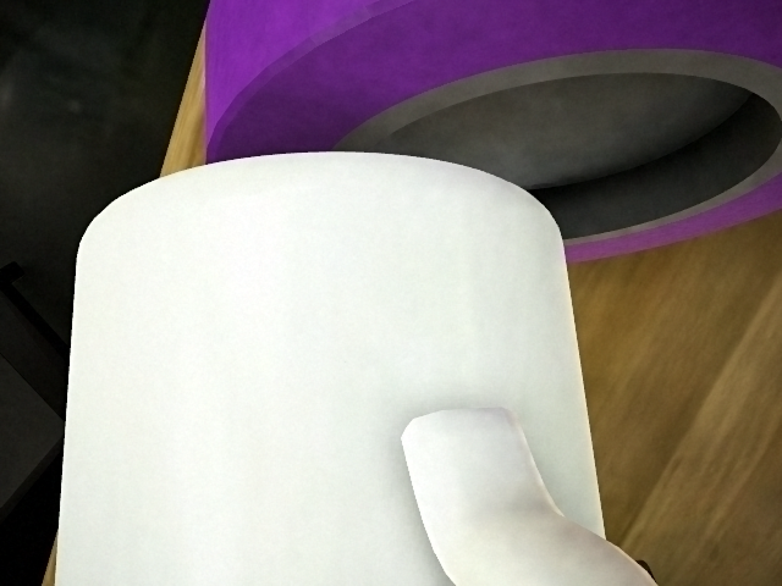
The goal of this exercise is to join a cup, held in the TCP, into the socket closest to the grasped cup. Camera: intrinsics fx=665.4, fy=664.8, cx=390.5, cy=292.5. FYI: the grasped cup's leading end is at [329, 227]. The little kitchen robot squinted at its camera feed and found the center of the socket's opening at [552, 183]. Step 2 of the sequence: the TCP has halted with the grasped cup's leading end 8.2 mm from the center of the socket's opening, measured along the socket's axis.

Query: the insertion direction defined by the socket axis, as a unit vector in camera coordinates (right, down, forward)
[-0.07, -0.97, 0.23]
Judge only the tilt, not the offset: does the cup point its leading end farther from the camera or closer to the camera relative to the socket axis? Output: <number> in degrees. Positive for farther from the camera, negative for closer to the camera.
-1
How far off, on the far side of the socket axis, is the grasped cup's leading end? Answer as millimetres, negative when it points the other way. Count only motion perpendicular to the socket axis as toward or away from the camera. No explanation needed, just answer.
-13.1
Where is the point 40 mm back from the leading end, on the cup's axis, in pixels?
[343, 507]
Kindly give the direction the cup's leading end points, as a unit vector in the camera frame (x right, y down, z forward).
[-0.06, -0.98, 0.21]
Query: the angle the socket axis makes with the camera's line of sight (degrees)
69 degrees
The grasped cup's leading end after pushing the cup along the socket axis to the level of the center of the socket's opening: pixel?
[327, 176]
